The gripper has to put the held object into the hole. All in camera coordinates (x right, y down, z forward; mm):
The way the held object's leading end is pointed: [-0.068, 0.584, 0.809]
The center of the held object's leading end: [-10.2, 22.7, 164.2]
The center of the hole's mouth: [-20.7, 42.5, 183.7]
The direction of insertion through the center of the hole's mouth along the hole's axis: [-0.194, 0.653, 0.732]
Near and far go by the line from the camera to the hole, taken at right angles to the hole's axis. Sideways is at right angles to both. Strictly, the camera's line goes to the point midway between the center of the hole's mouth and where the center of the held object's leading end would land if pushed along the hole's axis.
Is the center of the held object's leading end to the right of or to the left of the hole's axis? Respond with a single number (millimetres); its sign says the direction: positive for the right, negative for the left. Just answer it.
4.6
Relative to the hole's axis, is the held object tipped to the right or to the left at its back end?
Left
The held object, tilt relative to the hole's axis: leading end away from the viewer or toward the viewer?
Away
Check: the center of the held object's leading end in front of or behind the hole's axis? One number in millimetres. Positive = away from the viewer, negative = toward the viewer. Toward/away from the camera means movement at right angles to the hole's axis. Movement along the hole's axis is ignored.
2.6
